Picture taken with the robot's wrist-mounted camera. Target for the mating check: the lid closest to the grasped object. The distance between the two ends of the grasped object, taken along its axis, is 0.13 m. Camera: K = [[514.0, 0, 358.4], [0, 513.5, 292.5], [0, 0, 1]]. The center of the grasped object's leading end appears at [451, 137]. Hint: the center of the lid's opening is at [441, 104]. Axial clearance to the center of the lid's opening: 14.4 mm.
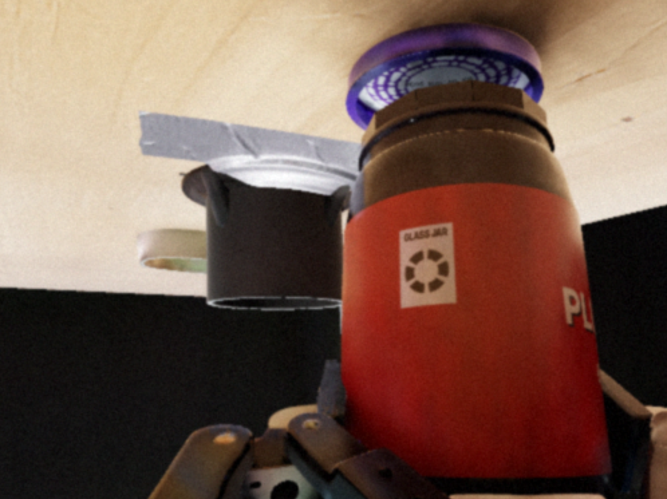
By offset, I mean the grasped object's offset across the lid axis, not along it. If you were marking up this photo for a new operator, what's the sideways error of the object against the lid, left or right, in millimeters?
Right, 3 mm

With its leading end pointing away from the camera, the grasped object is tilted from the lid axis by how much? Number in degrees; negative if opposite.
9

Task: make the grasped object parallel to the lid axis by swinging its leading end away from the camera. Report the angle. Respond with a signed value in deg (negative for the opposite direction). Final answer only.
-9

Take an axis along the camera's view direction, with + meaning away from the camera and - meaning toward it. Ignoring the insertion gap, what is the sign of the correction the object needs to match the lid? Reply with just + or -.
+

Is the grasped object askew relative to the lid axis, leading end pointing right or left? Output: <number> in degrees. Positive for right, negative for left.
-1
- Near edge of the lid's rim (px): [439, 56]
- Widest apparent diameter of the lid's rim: 176 px
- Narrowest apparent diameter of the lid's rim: 82 px
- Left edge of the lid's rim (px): [356, 113]
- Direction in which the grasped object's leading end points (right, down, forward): [0.00, -0.96, 0.27]
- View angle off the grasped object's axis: 58°
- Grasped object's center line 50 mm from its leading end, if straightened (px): [456, 286]
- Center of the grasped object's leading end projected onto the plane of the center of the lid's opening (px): [450, 96]
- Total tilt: 9°
